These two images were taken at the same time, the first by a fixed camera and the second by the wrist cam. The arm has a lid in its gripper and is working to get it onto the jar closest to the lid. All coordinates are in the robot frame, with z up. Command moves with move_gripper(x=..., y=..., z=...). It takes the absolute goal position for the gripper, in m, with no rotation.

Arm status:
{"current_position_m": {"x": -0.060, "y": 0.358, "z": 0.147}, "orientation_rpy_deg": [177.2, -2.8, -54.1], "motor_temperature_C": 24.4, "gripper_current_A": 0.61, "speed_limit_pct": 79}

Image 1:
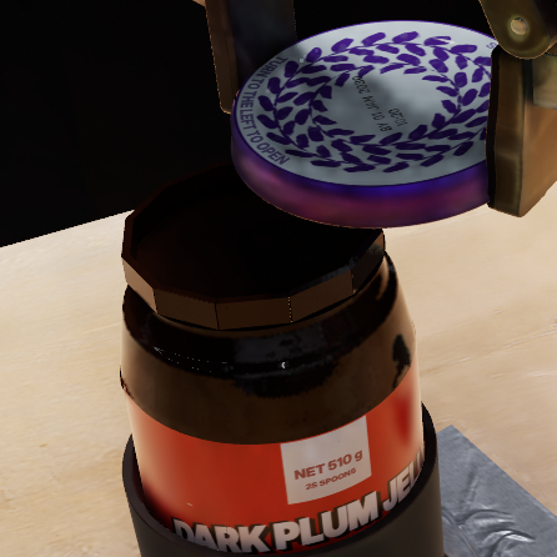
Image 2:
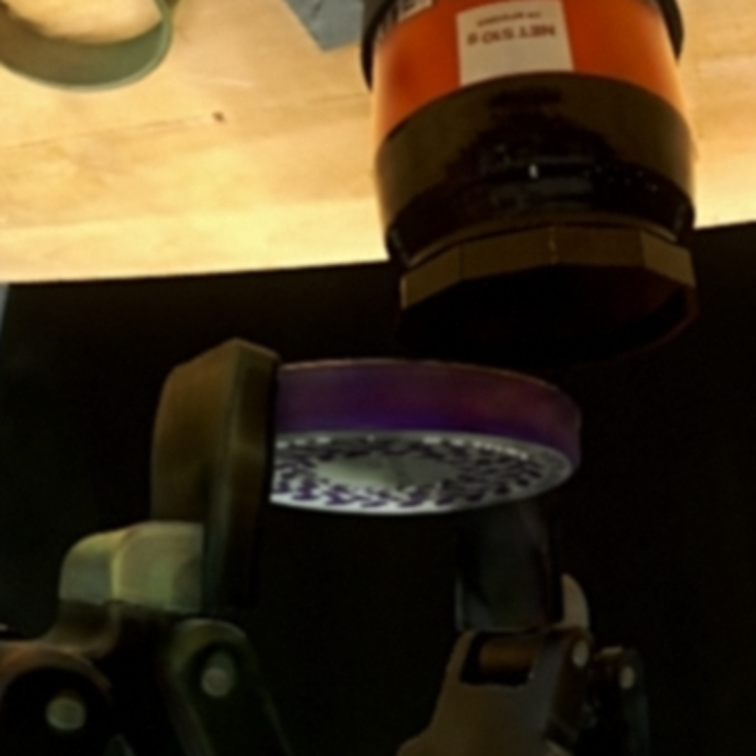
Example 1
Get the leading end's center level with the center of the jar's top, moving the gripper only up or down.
move_gripper(x=-0.060, y=0.358, z=0.126)
